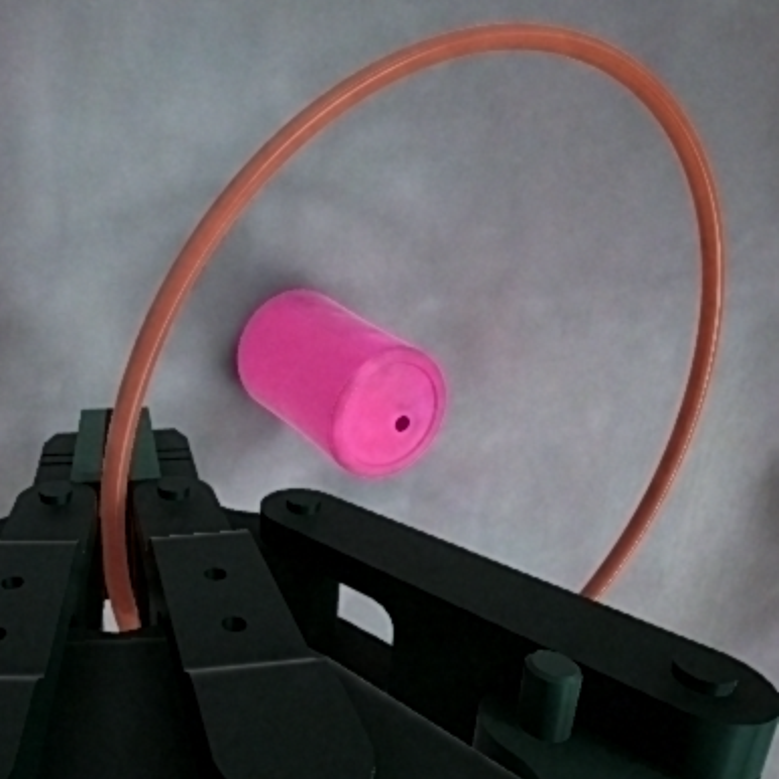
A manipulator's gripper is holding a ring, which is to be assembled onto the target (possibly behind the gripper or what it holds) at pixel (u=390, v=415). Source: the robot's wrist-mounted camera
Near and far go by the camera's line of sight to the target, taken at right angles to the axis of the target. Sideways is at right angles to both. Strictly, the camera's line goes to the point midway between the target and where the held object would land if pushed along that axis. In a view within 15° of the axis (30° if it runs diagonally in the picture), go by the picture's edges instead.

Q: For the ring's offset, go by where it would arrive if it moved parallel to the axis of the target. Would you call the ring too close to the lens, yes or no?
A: No
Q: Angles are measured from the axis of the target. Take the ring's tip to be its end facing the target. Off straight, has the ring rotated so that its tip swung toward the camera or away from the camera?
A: Toward the camera
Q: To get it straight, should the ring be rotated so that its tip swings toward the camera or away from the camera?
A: Away from the camera
